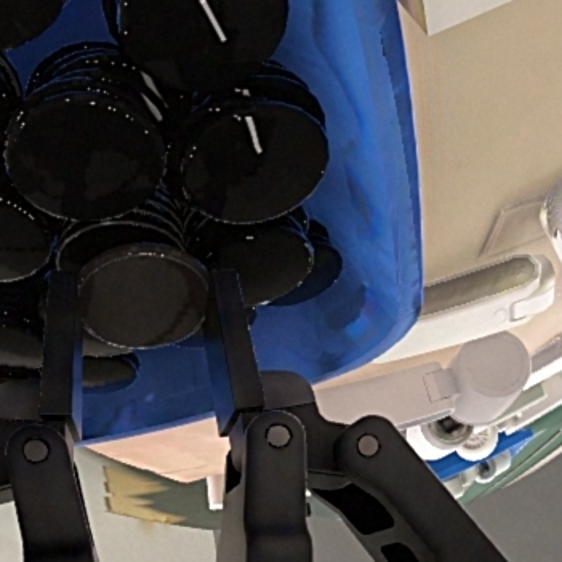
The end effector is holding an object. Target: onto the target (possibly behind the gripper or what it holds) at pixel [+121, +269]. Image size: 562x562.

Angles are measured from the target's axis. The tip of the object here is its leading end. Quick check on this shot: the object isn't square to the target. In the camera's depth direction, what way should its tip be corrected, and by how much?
Toward the camera, 11°

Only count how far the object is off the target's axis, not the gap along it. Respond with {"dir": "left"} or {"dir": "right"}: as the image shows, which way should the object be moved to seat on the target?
{"dir": "left"}

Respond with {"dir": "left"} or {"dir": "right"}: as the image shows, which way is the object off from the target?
{"dir": "right"}
